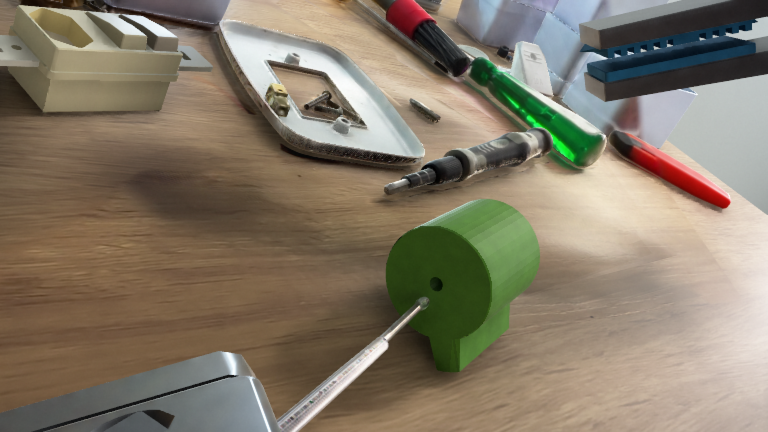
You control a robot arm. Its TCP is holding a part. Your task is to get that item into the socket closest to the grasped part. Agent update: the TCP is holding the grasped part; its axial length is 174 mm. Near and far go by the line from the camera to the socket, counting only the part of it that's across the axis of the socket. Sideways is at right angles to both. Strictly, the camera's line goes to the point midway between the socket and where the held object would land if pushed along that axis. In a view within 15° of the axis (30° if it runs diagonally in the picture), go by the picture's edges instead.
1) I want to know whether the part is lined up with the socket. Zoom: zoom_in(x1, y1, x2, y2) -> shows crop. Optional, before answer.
zoom_in(360, 260, 460, 360)
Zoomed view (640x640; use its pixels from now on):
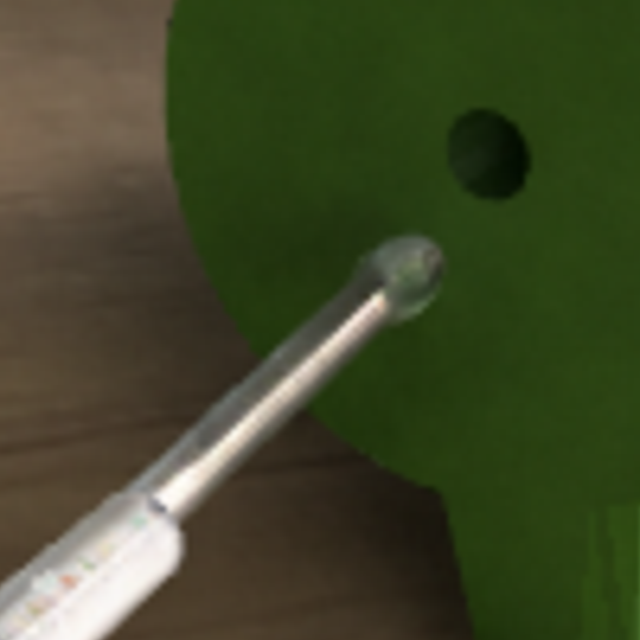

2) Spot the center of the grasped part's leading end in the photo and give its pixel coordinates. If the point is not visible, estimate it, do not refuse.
(419, 260)

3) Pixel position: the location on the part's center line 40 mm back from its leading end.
(63, 577)

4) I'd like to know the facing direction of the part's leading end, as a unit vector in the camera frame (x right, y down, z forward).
[0.46, -0.28, 0.84]

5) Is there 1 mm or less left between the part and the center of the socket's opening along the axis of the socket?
Yes

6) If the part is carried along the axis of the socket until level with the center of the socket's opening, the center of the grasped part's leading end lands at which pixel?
(420, 260)

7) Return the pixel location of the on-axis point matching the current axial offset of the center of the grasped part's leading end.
(486, 155)

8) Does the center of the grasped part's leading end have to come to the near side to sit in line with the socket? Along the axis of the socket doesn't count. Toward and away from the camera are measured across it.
Yes

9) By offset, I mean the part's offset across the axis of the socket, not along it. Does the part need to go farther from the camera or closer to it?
Closer to the camera, by 7.2 mm.

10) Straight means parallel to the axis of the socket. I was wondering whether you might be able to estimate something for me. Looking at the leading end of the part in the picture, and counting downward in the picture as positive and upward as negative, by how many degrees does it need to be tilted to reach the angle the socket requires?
+5°

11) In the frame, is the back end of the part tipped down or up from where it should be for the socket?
down
